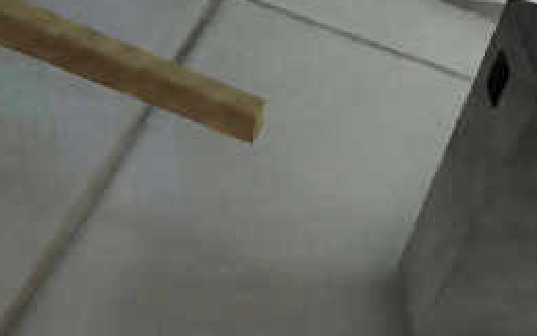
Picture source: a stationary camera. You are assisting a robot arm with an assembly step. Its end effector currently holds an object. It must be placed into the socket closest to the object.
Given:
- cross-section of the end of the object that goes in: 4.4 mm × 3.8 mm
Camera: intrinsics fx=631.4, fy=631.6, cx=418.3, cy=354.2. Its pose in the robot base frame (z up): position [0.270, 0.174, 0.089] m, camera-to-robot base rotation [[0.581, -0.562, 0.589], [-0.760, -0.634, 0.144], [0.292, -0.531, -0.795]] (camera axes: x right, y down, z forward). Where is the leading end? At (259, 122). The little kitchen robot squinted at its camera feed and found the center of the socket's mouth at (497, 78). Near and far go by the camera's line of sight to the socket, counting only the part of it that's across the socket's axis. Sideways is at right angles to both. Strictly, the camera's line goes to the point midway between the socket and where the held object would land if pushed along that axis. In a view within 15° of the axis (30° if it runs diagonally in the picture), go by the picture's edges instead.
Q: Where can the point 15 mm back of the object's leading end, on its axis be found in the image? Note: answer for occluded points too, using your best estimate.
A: (120, 66)

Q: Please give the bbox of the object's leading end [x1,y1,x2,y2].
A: [250, 98, 268, 146]

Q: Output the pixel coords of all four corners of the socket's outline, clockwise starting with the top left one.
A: (501, 45), (510, 74), (493, 111), (485, 82)

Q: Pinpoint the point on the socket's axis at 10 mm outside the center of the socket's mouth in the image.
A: (422, 62)

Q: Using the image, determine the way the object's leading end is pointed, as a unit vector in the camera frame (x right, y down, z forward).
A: [0.93, 0.32, 0.19]

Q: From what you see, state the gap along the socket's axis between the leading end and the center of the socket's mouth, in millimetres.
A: 28.6

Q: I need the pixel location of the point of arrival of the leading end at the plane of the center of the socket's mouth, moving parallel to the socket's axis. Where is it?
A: (496, 163)

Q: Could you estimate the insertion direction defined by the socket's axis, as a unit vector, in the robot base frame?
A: [0.70, -0.72, 0.00]

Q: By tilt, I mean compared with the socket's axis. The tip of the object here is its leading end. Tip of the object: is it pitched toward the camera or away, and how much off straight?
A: Toward, 11.7°

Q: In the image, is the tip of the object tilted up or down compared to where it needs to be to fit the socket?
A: down

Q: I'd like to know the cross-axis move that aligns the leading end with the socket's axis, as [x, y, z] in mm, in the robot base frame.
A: [7.1, 6.9, 5.0]

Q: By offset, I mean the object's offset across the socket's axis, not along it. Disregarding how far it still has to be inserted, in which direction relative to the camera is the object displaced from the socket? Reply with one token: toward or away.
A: toward

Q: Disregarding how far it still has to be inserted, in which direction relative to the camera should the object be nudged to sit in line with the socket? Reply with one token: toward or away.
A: away

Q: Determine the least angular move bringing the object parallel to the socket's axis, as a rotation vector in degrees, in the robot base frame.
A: [-2, -2, 16]
